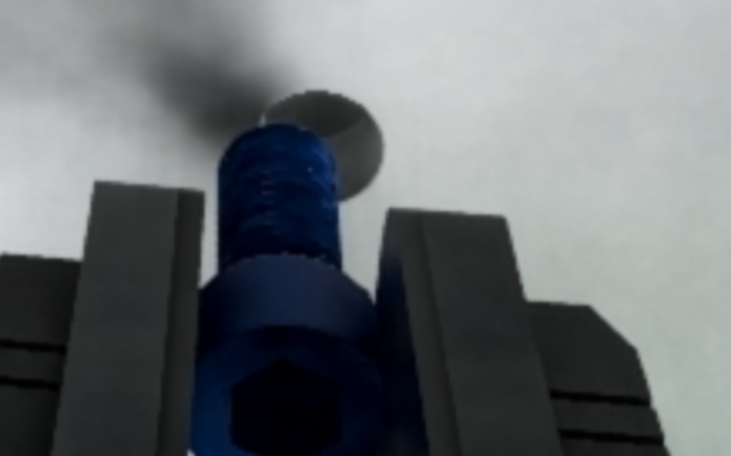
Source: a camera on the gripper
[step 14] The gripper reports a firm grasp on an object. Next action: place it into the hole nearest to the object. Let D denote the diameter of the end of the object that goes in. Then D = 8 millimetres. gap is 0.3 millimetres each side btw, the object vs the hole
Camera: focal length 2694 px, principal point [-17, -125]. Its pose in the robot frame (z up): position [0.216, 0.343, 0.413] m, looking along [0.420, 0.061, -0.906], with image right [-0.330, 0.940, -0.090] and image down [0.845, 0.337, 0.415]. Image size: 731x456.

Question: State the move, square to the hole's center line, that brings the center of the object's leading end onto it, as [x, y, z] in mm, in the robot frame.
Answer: [-0.8, 2.7, 0.0]
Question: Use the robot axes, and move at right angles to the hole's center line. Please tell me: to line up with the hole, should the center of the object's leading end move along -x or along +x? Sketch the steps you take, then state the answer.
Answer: Move right ≈ 2.8 mm, along [-0.40, 0.92, 0.00]
Move to the far side ≈ 0.3 mm, along [0.92, 0.40, 0.00]
x: 2.8 × -0.4 + 0.3 × 0.92 = -0.8 mm
So: -x
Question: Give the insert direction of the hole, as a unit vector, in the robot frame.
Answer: [0.00, 0.00, -1.00]
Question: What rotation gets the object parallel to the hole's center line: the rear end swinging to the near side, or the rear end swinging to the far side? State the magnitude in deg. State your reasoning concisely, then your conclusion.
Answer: If it were straight, the object would be seen about 31° from end-on
It's seen about 30° from end-on
Its rear end leans 31 - 30 = 1° to the near side, so its leading end points to the far side
So: far side, 1°
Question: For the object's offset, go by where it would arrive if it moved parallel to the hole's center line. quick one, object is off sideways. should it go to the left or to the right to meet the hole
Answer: to the right
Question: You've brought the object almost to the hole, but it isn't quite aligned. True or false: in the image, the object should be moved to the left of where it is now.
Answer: False
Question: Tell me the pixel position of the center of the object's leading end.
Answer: [276, 174]
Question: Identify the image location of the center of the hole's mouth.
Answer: [317, 149]
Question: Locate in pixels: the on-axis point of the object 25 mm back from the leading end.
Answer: [283, 384]
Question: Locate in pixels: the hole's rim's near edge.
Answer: [315, 92]
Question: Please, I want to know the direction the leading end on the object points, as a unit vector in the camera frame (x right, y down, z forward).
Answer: [0.08, -0.40, 0.91]
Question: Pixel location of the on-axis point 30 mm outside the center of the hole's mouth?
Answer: [328, 407]
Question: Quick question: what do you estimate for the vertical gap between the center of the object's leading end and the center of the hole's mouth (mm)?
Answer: 3.8 mm
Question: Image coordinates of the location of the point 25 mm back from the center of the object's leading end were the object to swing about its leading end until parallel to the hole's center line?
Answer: [280, 391]
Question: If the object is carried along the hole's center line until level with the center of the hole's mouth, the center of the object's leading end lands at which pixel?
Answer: [276, 146]
